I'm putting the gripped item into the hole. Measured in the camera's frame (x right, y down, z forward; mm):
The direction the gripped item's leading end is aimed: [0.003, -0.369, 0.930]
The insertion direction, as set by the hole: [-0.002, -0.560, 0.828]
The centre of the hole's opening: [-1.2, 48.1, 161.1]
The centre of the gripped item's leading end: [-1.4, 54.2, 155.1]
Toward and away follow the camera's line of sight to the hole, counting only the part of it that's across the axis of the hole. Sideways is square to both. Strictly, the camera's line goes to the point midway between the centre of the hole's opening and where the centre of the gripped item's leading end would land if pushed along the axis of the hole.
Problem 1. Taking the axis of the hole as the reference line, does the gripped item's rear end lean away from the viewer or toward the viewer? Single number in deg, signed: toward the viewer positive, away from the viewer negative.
12
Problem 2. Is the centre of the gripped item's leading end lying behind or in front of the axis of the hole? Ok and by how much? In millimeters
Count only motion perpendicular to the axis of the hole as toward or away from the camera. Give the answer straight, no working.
1.7 mm behind
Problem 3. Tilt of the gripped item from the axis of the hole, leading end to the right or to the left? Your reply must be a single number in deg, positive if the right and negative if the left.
0
